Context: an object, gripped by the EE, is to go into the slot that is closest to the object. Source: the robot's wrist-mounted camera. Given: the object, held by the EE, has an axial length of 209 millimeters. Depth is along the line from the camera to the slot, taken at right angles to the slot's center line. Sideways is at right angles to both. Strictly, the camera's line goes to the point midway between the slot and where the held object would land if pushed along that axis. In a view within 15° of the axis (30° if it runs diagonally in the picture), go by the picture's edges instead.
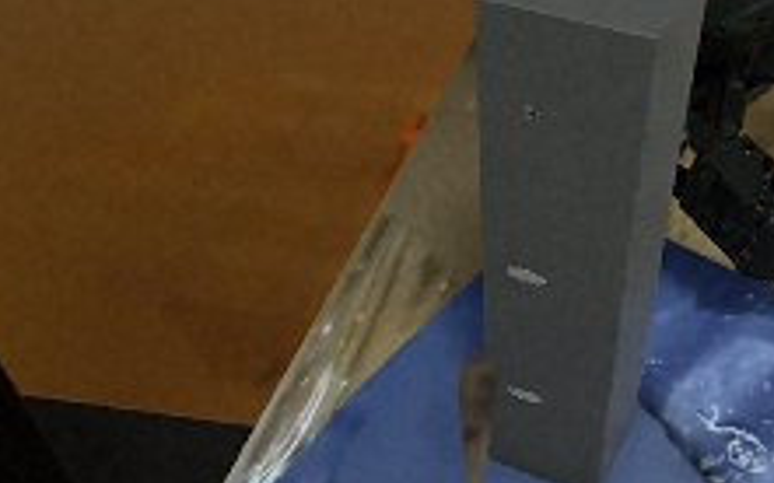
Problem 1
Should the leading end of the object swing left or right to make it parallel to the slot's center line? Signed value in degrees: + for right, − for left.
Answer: 25

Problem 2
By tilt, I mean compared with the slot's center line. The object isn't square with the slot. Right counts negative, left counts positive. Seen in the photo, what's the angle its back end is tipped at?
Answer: -25°

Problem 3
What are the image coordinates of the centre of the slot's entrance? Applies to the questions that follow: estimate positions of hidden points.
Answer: x=526, y=276

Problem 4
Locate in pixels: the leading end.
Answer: x=477, y=352

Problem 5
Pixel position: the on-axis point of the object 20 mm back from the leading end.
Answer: x=476, y=413

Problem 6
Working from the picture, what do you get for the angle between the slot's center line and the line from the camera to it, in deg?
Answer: 48

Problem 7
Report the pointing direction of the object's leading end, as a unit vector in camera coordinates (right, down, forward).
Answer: [-0.03, -0.73, 0.68]

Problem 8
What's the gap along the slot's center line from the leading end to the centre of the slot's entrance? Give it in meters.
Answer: 0.0302 m

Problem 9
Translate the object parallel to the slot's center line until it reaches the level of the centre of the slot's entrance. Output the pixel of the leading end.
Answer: x=525, y=281

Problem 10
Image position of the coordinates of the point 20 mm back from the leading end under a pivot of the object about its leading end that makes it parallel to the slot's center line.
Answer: x=440, y=406
